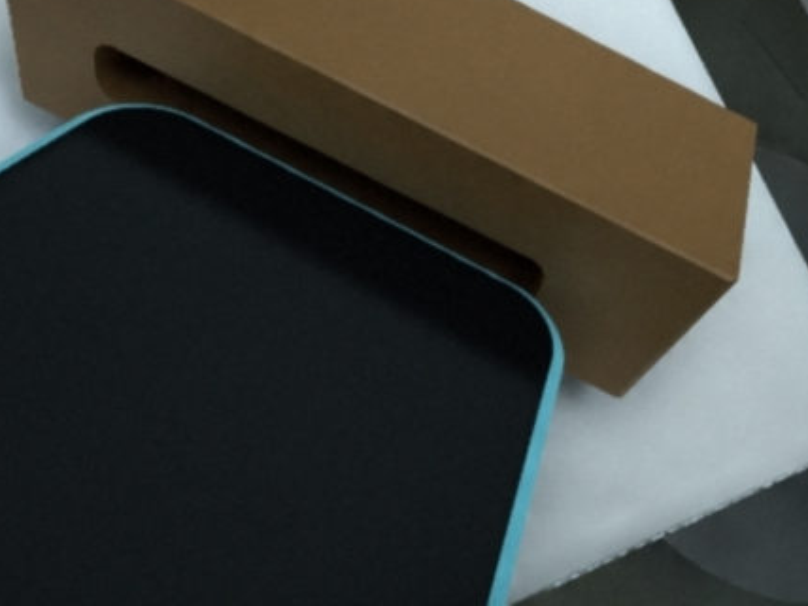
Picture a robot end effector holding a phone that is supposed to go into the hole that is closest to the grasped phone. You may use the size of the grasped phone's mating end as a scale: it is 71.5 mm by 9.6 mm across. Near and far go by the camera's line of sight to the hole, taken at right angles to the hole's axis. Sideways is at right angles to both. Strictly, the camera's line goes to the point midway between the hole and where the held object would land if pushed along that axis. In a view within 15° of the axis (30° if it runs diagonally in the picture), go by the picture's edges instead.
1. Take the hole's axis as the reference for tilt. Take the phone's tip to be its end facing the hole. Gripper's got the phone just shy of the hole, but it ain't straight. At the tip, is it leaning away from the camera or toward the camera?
Away
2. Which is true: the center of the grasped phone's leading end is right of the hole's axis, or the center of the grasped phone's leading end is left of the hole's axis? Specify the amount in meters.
Right, 0.0069 m
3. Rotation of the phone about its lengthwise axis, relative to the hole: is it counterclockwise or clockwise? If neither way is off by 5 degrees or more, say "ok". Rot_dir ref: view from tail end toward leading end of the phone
ok
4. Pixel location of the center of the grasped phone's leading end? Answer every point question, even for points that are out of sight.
(350, 216)
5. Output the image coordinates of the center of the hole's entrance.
(318, 178)
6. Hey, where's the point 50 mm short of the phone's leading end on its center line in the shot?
(116, 527)
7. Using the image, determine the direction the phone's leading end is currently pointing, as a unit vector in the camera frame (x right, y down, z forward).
[0.20, -0.47, 0.86]
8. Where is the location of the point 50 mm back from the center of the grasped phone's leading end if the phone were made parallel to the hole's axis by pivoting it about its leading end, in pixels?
(102, 567)
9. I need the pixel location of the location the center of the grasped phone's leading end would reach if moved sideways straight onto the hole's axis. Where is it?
(308, 191)
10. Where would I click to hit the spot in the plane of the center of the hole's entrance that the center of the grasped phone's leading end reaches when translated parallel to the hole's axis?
(359, 202)
